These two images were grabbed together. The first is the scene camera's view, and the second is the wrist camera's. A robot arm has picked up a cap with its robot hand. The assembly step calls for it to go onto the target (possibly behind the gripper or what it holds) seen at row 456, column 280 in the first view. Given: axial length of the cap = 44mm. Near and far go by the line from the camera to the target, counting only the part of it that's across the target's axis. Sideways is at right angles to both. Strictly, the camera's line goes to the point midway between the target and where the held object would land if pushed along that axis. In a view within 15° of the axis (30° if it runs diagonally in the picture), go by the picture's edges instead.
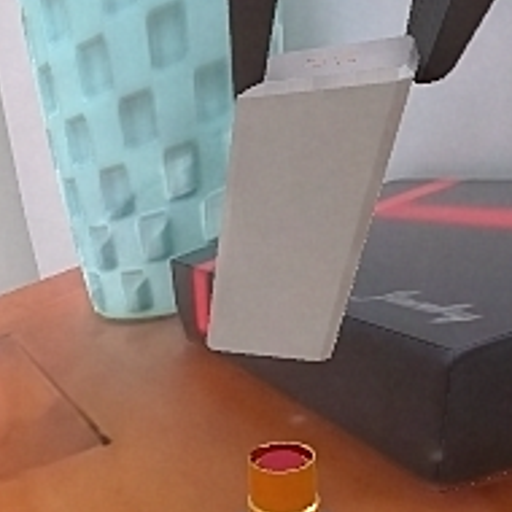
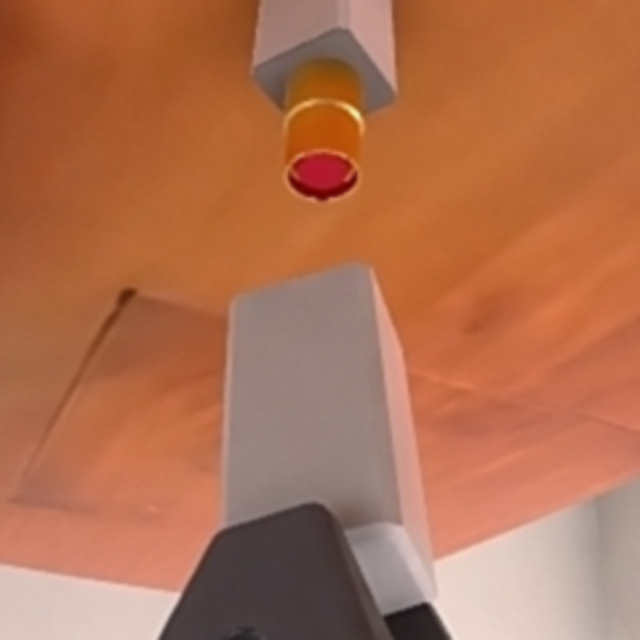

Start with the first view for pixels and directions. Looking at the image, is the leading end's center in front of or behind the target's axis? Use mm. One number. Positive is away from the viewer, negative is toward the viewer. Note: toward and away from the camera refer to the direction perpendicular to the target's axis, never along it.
0.2
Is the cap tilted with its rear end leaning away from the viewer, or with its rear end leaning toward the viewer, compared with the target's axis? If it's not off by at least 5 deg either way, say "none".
toward
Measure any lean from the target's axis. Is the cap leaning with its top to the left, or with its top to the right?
Top to the right
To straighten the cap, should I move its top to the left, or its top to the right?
Top to the left
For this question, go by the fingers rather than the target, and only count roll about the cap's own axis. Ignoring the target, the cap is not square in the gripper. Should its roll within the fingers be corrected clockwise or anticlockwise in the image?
Anticlockwise
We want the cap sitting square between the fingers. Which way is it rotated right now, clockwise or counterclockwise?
Right now it's rotated clockwise, by 13°.
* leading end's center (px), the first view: (275,327)
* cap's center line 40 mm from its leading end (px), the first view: (324,90)
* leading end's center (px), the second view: (318,329)
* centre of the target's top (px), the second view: (322,176)
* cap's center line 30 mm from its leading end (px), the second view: (328,495)
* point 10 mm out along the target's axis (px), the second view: (321,221)
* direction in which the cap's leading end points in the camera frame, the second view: [-0.09, -0.77, 0.64]
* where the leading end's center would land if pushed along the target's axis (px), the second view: (321,176)
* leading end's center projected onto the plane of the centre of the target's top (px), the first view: (281,456)
